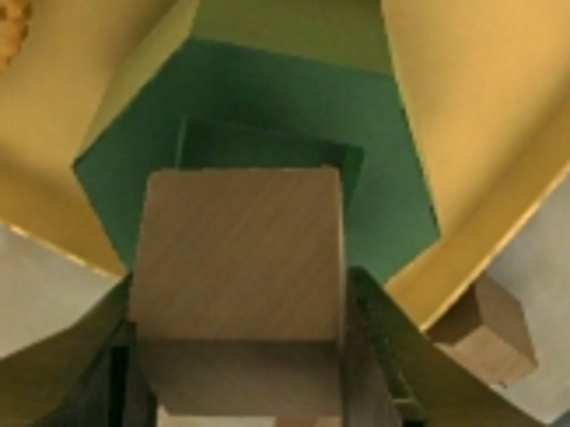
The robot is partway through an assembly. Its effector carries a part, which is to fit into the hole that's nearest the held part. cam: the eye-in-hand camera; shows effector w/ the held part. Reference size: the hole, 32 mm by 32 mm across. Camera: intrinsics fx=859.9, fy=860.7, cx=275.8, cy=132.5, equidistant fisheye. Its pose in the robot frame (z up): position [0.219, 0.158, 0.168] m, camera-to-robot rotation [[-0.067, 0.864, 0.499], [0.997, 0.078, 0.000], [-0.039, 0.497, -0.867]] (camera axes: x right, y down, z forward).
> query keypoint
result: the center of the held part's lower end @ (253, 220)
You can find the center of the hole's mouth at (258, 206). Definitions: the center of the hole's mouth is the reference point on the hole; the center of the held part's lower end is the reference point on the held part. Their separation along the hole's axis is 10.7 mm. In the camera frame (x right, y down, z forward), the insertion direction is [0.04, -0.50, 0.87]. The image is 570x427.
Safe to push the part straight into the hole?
No. Tilt the part's back end 21° to the near side, pivoting on its leading end. Turn it 16° clockwise, as seen from its back end. Move the part 4.5 mm to the far side. Then guide it straight in.
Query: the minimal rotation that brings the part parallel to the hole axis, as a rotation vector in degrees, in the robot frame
[1, -21, 0]
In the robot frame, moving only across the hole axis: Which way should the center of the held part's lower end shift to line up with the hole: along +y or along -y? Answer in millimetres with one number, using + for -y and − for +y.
-0.4
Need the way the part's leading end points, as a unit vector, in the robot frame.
[-0.35, -0.01, -0.94]
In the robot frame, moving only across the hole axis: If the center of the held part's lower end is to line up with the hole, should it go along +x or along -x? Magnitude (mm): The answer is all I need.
+x, 4.5 mm
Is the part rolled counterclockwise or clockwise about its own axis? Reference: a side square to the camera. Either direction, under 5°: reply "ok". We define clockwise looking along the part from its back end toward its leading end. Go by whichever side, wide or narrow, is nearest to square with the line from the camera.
counterclockwise
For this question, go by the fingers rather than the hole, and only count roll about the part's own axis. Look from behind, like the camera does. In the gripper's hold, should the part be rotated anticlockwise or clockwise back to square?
It should be rotated clockwise by 8 degrees.
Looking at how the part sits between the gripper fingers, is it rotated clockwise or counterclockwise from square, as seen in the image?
Counterclockwise
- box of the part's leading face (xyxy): [148, 164, 345, 266]
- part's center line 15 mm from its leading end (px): (247, 299)
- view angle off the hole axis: 35°
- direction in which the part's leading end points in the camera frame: [0.05, -0.77, 0.64]
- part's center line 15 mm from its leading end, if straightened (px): (247, 277)
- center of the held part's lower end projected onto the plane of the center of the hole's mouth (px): (257, 185)
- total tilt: 21°
